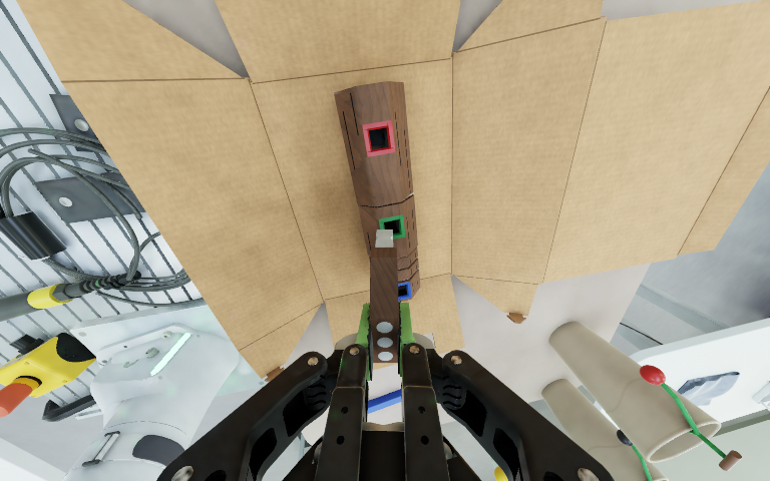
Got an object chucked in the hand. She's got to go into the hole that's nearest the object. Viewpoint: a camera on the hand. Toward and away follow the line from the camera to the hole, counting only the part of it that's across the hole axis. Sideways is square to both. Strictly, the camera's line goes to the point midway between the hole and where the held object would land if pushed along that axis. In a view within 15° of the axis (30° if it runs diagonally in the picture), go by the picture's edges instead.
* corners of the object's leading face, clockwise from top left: (378, 228), (391, 228), (391, 239), (378, 240)
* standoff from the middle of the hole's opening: 15.7 mm
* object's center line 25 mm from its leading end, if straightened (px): (390, 249)
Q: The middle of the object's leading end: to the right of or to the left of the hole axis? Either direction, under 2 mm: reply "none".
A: left
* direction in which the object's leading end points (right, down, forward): [0.01, -0.49, 0.87]
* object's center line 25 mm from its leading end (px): (384, 251)
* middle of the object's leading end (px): (384, 234)
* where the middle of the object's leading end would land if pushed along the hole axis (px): (381, 226)
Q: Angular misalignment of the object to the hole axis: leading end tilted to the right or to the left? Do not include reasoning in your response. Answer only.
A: right
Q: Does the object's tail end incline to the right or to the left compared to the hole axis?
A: left
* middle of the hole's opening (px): (392, 228)
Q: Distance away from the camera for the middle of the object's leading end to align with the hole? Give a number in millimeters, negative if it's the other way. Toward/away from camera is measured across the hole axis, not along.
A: 5.6
